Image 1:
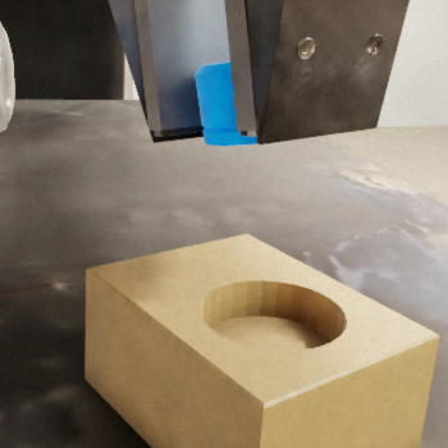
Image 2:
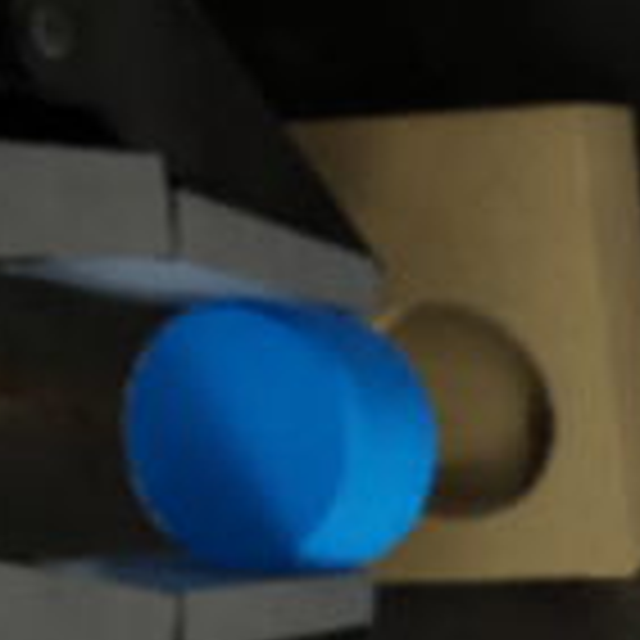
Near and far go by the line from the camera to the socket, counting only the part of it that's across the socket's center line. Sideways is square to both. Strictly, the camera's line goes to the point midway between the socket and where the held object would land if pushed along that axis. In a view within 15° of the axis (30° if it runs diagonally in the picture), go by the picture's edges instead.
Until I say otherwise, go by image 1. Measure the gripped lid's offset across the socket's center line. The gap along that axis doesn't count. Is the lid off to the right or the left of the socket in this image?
The left

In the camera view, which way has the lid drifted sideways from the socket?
To the left

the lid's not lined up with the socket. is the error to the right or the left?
to the left

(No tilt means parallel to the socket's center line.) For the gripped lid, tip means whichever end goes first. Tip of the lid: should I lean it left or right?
Left.

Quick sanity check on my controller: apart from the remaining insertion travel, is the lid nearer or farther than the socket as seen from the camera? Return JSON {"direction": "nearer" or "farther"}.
{"direction": "farther"}

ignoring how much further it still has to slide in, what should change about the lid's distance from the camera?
make it closer

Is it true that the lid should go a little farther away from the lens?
No

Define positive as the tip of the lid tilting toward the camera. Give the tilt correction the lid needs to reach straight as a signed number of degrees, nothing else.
-5.7
